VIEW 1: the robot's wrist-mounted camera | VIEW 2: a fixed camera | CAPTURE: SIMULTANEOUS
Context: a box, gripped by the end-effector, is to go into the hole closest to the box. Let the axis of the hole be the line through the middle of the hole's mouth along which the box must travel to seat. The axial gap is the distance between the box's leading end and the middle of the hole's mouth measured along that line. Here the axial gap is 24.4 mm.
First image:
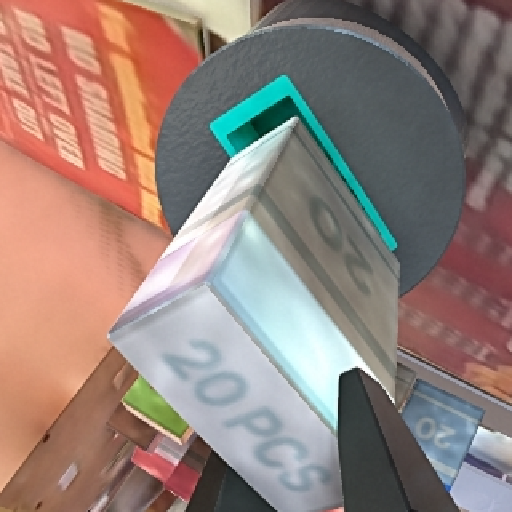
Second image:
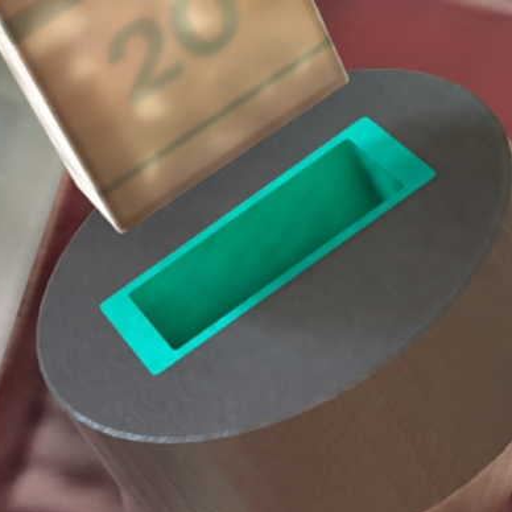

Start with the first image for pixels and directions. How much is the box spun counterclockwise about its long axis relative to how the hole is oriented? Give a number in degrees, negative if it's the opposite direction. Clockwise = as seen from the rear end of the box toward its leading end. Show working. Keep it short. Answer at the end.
Across its leading end, its midline runs from (262, 136) to (367, 281)
Matched to the hole, that would run from (264, 135) to (366, 281)
So it's rolled about 1° counterclockwise
Final answer: 1
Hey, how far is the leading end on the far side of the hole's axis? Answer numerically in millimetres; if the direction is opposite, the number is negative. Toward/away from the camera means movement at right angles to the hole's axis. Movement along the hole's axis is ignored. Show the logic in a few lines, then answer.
The first image: leading end at (317, 211), hole at (305, 186)
The second image: leading end at (211, 133), hole at (263, 241)
Let g be the gap along the axis, d the offset away from the first image's camera, and s the offset to the right in the first image
s ≈ 6.5 mm
In the first image it looks 5.6 mm out along the axis: 0.36 g + 0.93 d - 0.04 s = 5.6
In the second image it looks 23.9 mm out along the axis: 0.81 g - 0.4 d + 0.42 s = 23.9
Solving: g = 24.6 mm, d = -3.2 mm
Final answer: -3.2
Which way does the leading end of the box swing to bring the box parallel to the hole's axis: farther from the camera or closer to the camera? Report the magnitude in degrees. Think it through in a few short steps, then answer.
Leading end at (317, 211)
50 mm back along its center line: (288, 310)
If it were straight, that would be at (290, 299)
The difference has a component of 11.5 px farther from the camera
At about 3.86 px/mm, that's 11.5 / 3.86 = 3.0 mm
Its rear end leans asin(3.0 / 50) = 3° that way, so its leading end points closer to the camera
Final answer: Farther, 3 deg
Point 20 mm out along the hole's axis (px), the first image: (296, 208)
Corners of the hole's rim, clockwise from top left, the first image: (225, 136), (288, 94), (382, 236), (318, 269)
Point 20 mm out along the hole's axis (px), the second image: (221, 171)
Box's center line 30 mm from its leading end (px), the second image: (151, 18)
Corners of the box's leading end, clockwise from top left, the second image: (75, 184), (295, 37), (351, 81), (121, 235)
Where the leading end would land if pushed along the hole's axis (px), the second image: (261, 219)
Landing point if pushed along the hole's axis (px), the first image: (326, 183)
